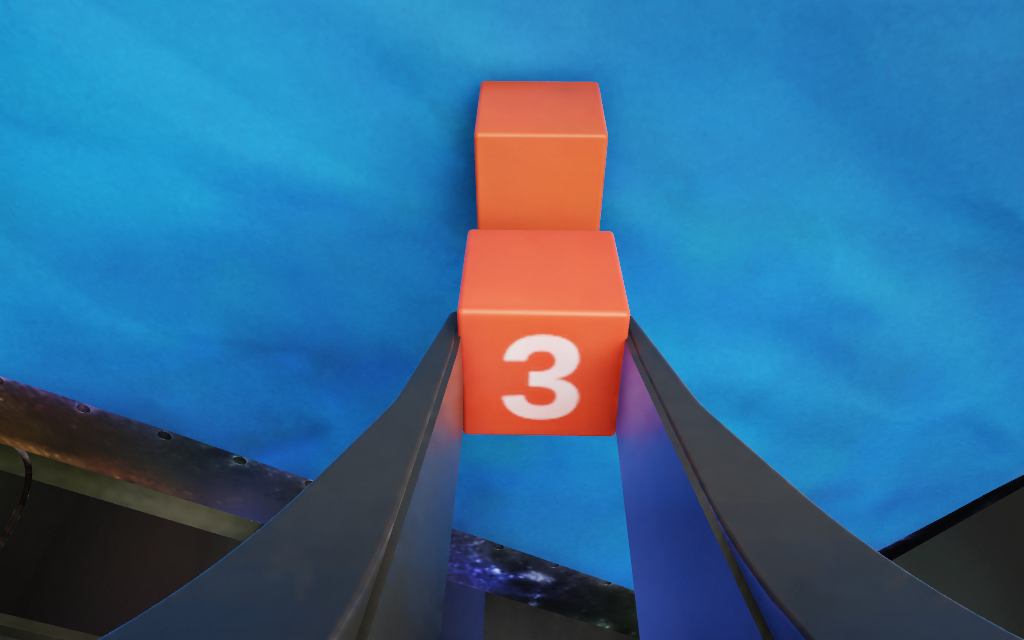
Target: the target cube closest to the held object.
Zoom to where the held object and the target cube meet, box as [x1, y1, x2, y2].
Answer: [340, 80, 830, 570]
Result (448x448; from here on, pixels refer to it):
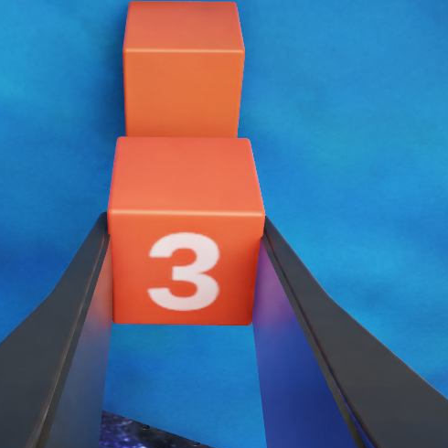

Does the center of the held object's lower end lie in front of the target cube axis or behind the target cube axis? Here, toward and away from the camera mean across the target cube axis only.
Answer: behind

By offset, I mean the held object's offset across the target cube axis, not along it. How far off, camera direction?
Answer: 9.2 mm too far from the camera.

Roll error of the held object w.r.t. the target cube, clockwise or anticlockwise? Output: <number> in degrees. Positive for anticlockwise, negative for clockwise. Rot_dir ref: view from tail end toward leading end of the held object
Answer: 0

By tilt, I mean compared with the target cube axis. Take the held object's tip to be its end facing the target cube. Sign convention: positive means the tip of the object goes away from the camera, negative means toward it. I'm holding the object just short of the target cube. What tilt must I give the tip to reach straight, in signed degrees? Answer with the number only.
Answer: -5

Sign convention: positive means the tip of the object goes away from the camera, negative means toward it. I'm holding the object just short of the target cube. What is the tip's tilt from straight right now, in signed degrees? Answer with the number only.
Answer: 5
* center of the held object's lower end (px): (181,191)
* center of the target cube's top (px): (182,103)
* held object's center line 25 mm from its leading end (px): (183,258)
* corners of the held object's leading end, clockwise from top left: (116,134), (250,136), (239,242), (120,240)
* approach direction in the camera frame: [0.02, -0.66, 0.76]
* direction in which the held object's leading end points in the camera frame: [0.01, -0.58, 0.81]
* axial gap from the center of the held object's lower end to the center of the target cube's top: 24.5 mm
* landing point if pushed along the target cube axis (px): (180,133)
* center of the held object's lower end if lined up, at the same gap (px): (183,159)
